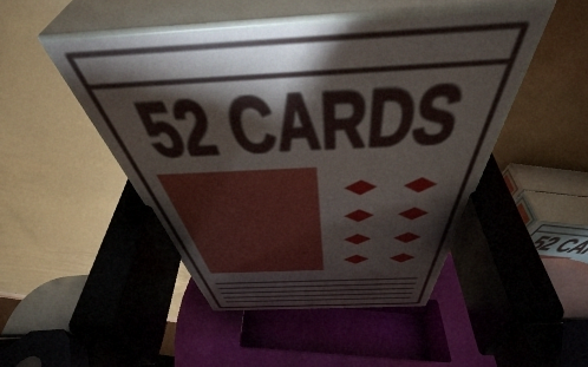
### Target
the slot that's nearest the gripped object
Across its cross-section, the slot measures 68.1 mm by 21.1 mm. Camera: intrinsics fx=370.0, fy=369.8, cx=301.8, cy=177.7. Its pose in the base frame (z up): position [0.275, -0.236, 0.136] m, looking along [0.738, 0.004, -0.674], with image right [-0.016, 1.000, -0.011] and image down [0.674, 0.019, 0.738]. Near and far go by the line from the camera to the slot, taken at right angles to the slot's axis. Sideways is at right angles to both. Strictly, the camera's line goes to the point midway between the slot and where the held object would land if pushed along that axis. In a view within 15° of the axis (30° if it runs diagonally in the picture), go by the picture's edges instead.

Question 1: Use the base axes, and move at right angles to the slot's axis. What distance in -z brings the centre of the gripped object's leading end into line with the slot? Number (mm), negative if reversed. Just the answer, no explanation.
-8

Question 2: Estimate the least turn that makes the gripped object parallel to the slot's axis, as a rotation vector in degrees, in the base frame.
[0, -1, -13]

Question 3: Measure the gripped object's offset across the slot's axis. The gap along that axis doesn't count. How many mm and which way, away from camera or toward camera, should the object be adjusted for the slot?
2 mm toward the camera.

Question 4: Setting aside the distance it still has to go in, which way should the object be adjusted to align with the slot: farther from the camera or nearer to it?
Nearer

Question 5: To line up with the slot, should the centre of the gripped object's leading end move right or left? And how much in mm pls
right, 14 mm

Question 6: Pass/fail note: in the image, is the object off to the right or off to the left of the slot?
Off to the left

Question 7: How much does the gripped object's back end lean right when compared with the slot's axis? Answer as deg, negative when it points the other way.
-11

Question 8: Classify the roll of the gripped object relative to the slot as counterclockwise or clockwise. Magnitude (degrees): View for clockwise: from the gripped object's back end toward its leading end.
counterclockwise, 1°

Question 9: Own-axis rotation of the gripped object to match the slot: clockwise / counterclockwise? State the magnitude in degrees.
clockwise, 1°

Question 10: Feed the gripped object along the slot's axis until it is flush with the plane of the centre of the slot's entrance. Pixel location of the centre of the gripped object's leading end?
[311, 296]

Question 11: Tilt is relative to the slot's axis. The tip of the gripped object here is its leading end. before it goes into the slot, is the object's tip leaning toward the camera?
no

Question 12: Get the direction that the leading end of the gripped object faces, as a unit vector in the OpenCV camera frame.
[0.08, 0.66, 0.75]

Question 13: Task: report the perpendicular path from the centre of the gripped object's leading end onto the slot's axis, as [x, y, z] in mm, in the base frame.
[1.6, 11.6, 7.8]

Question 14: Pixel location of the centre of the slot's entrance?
[346, 321]

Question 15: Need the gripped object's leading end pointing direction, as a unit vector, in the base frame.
[1.00, 0.09, -0.02]

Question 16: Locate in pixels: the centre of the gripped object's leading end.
[317, 281]

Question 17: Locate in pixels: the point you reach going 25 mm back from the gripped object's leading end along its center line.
[313, 239]
